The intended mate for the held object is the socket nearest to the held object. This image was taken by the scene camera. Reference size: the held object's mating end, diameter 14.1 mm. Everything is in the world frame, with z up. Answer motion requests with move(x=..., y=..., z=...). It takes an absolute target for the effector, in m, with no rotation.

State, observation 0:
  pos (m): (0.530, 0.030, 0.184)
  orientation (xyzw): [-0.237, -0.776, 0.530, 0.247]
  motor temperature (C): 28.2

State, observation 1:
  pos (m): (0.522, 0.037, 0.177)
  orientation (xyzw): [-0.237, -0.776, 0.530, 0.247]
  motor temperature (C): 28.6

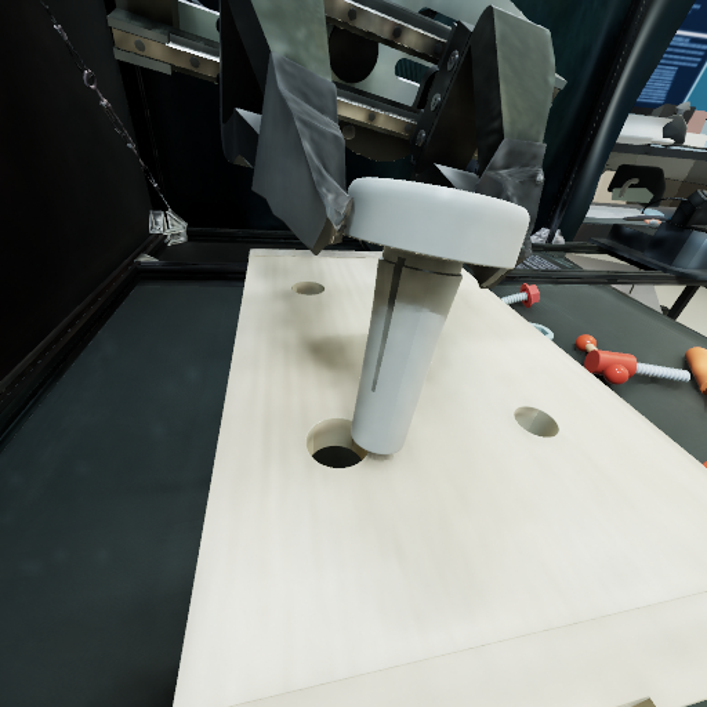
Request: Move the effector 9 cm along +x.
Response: move(x=0.612, y=0.037, z=0.177)
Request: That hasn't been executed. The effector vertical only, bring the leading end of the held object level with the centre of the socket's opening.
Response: move(x=0.522, y=0.037, z=0.174)
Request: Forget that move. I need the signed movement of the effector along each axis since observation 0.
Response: (-0.008, 0.007, -0.007)
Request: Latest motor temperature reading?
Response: 28.6 C
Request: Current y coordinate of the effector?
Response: 0.037 m
